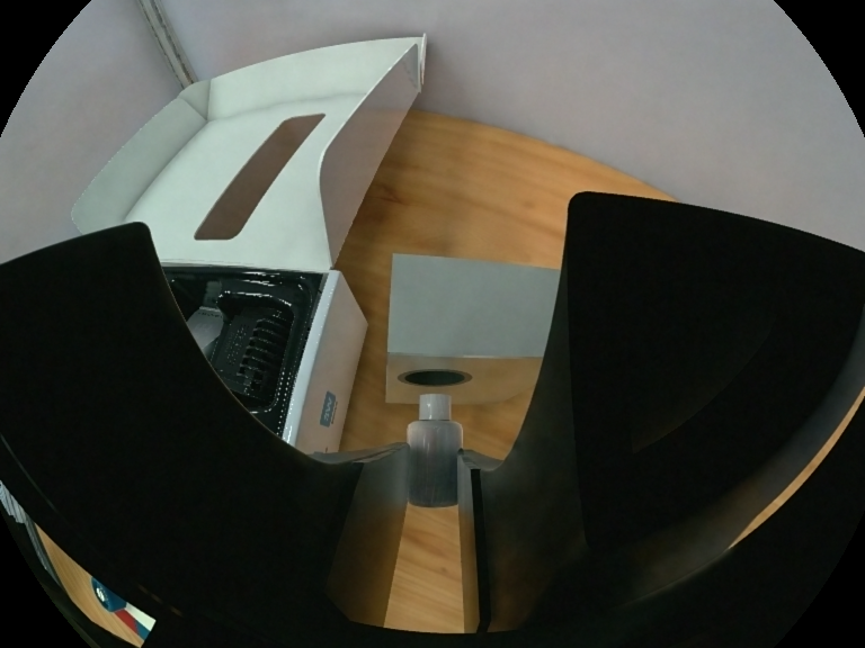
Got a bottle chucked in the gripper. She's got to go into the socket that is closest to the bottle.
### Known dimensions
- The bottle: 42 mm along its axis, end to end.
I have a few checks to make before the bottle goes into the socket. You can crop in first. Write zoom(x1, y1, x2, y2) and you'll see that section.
zoom(330, 270, 560, 500)
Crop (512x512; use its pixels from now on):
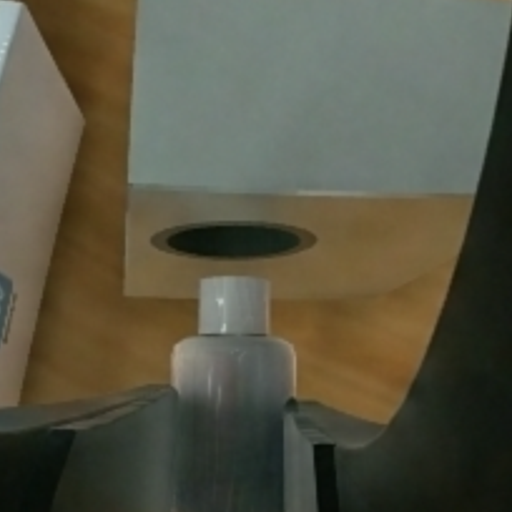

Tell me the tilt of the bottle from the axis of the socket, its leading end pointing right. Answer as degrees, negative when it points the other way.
1

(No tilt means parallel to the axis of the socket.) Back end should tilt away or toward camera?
toward

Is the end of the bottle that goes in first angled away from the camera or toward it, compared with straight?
toward

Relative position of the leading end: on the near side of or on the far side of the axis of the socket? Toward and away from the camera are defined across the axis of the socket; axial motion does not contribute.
Far side

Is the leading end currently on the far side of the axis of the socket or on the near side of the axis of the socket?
Far side
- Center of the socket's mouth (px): (233, 242)
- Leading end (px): (234, 280)
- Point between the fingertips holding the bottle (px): (232, 387)
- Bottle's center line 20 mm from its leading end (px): (233, 397)
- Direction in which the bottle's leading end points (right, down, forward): [0.01, -0.94, 0.34]

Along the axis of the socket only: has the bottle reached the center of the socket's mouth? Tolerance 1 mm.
No
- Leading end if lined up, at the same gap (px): (234, 276)
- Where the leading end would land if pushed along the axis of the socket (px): (234, 248)
